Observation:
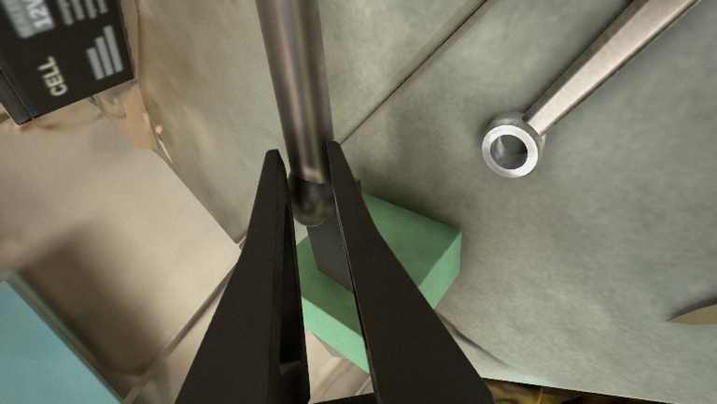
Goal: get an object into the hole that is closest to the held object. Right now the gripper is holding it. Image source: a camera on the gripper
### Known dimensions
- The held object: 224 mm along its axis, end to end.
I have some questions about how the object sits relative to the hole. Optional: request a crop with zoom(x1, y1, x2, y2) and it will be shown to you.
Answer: zoom(210, 100, 510, 400)
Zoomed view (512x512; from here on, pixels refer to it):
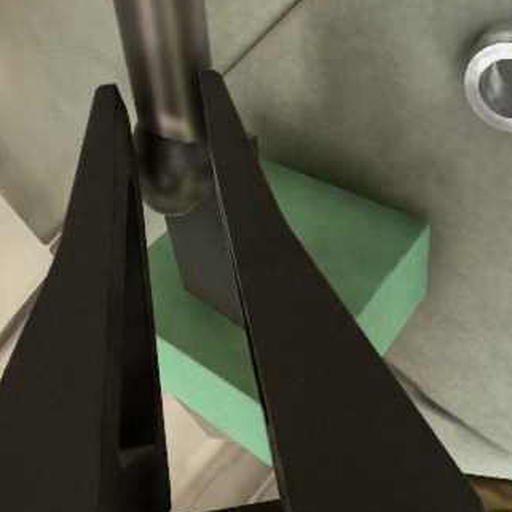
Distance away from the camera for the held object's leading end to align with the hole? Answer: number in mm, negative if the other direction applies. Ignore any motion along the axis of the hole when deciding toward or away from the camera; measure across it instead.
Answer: 5.9
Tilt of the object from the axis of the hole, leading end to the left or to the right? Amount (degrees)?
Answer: 3° left
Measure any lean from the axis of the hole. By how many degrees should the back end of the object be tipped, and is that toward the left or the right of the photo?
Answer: 3°, toward the left.
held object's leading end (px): (227, 315)
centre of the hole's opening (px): (229, 311)
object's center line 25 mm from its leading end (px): (215, 247)
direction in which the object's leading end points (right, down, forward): [0.09, 0.78, 0.62]
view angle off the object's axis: 40°
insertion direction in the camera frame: [0.14, 0.76, 0.63]
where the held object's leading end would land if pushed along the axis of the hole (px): (231, 328)
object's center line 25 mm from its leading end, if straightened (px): (210, 249)
